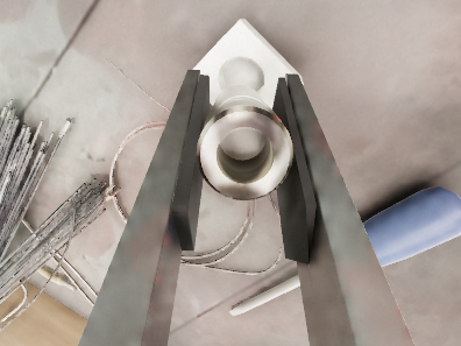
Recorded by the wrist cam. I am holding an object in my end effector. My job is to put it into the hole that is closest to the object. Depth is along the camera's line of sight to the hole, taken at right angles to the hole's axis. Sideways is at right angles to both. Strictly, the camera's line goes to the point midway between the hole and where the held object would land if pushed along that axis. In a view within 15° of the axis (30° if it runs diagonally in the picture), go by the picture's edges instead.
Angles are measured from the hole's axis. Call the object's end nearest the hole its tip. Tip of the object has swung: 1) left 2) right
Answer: 1
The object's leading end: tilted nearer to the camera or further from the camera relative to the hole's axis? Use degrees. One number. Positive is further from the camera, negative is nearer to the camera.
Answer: 14
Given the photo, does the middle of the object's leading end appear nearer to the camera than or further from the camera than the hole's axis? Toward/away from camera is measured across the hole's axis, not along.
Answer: further
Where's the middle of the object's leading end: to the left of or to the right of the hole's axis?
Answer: right
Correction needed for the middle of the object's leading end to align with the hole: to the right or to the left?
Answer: left
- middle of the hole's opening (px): [240, 79]
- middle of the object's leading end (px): [238, 109]
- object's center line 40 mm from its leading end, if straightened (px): [209, 171]
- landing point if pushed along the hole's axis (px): [247, 92]
